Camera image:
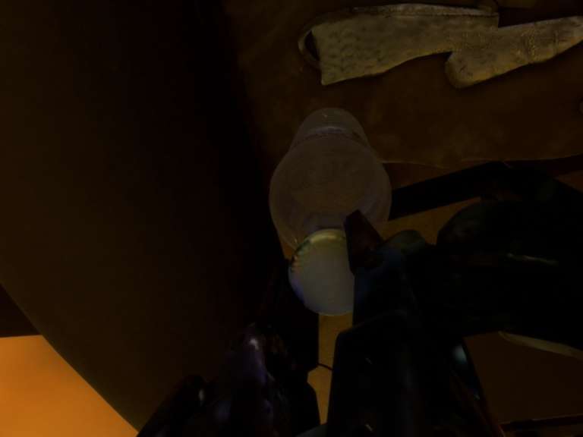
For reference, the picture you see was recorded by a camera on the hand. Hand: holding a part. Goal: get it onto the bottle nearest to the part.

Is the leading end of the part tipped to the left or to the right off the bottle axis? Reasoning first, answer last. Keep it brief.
Leading end at (332,267)
10 mm back along its center line: (328,276)
If it were straight, that would be at (333,285)
The difference has a component of 4.3 px to the left
At about 2.99 px/mm, that's 4.3 / 2.99 = 1.4 mm
Its back end leans asin(1.4 / 10) = 8° that way, so its leading end points to the right
=> Right
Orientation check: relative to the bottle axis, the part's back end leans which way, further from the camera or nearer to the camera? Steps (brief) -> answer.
If it were straight, the part would be seen about 36° from end-on
It's seen about 19° from end-on
Its back end leans 36 - 19 = 17° nearer to the camera, so its leading end points further from the camera
=> Nearer
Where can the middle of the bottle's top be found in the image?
(328,245)
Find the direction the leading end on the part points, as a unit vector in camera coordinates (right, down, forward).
[0.26, -0.15, 0.95]
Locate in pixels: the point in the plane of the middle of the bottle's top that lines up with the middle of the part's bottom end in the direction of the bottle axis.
(332,245)
